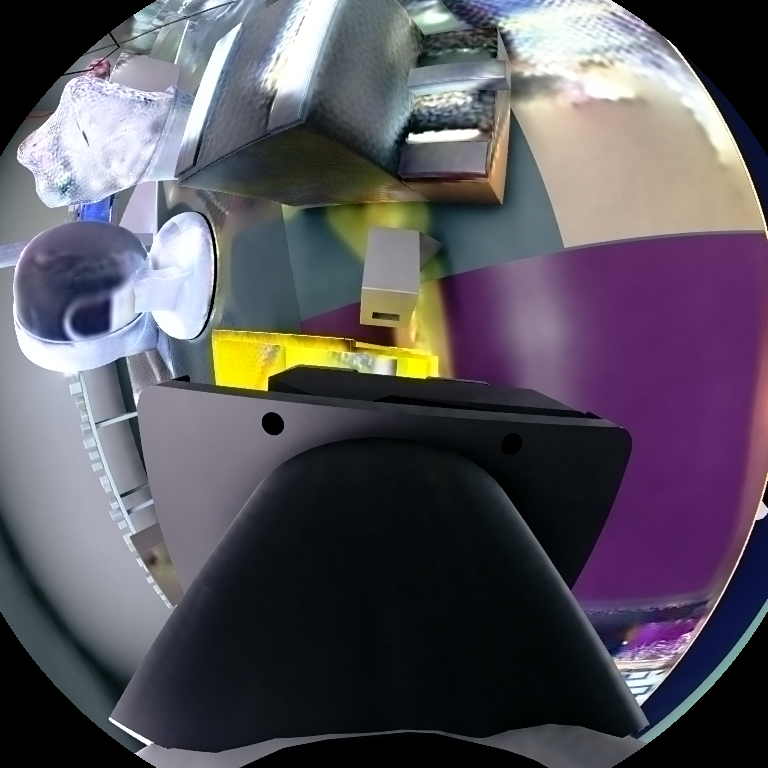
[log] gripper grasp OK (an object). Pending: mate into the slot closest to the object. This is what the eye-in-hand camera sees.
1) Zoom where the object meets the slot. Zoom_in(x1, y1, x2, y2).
zoom_in(340, 300, 450, 410)
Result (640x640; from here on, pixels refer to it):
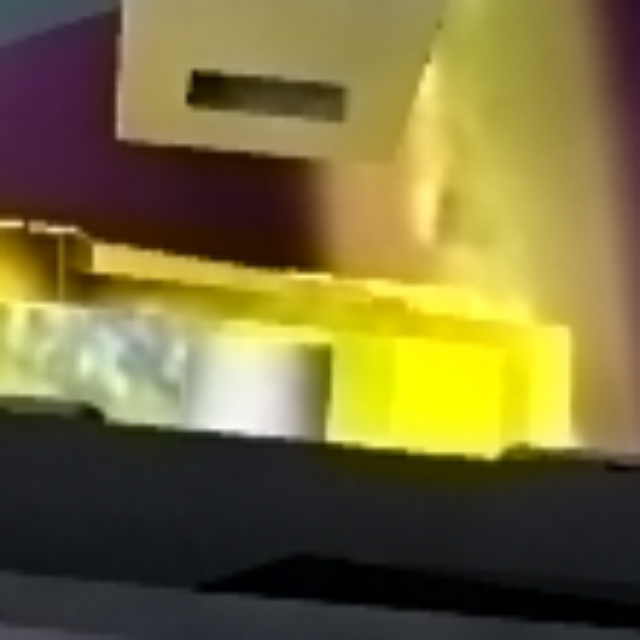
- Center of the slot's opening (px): (270, 96)
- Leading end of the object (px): (261, 347)
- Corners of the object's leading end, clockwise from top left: (187, 334), (335, 346), (333, 360), (189, 348)
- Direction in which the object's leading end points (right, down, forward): [0.08, -0.97, 0.21]
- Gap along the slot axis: 23 mm
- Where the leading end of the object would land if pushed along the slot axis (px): (275, 119)

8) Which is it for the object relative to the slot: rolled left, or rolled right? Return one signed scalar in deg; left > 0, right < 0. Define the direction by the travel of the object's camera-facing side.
+5

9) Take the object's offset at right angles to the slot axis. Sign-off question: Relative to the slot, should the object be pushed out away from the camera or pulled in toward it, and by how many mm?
In toward the camera, 4 mm

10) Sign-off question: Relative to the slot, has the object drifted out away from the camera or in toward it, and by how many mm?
Out away from the camera, 4 mm

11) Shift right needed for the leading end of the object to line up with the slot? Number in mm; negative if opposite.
-1
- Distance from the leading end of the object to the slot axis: 4 mm
